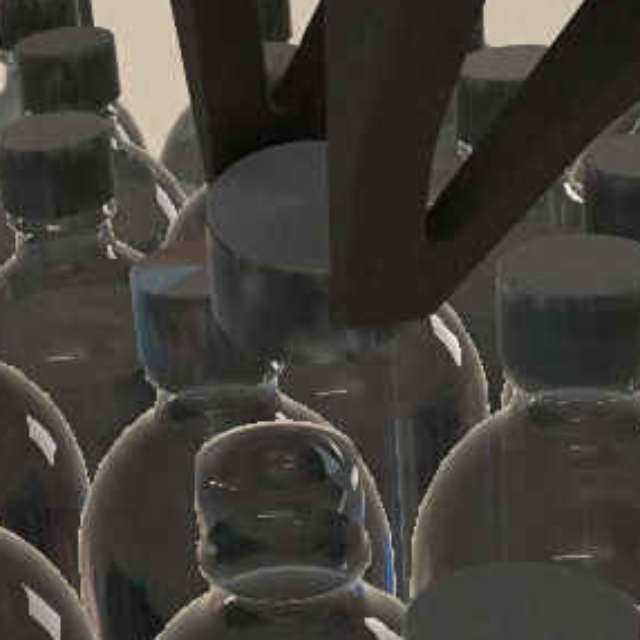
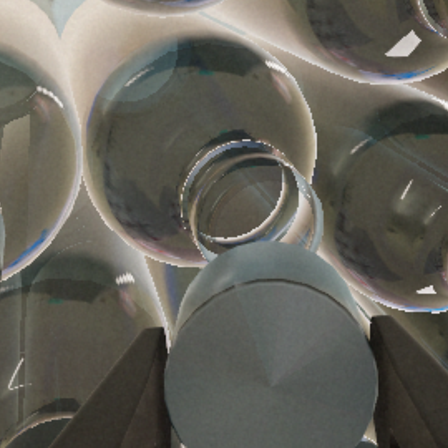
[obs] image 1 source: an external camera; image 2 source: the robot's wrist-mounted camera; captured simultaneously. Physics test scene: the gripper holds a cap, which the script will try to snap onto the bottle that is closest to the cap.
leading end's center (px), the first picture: (311, 295)
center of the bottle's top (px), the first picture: (275, 458)
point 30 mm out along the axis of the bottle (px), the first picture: (259, 276)
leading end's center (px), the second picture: (268, 331)
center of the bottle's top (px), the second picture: (265, 231)
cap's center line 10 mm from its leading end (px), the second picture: (269, 362)
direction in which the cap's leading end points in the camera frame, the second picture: [-0.02, -0.04, 1.00]
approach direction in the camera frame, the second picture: [-0.30, -0.15, 0.94]
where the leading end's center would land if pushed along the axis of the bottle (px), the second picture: (221, 252)
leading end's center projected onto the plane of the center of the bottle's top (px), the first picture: (324, 475)
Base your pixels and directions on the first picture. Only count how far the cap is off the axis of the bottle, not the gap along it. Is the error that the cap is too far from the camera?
No
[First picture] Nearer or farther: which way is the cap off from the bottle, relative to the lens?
Nearer
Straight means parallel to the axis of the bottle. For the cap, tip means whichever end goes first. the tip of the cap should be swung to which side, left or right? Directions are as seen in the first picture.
right
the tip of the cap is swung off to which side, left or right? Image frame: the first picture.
left
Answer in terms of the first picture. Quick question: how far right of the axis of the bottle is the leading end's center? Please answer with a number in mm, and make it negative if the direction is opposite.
7
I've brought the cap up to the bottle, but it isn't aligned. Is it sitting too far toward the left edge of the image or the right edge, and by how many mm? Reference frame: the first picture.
The right edge, 7 mm
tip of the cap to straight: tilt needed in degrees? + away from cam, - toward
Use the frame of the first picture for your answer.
-17.5°
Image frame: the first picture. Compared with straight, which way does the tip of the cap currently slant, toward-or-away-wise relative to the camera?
Away from the camera
